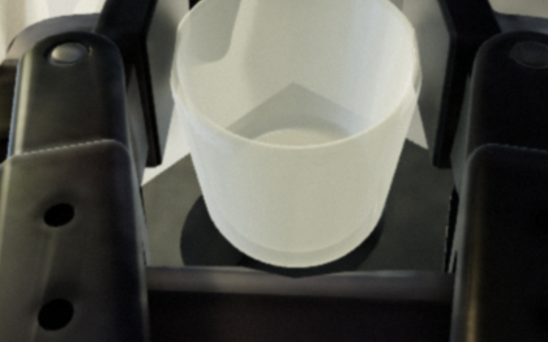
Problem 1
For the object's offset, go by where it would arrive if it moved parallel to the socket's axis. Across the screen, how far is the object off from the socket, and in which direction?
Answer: 4.1 mm to the right
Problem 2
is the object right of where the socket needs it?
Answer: yes
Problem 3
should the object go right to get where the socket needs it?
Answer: no
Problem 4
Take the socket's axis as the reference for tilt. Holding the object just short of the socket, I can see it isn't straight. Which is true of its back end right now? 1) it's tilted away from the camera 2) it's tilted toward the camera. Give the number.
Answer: 2
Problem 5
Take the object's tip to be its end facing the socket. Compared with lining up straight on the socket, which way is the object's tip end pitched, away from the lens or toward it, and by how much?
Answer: Away from the lens, 17°
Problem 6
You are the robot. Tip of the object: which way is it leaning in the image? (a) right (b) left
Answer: b
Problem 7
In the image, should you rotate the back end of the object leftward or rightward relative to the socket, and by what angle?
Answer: Leftward, 10°
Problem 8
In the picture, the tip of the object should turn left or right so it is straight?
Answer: right
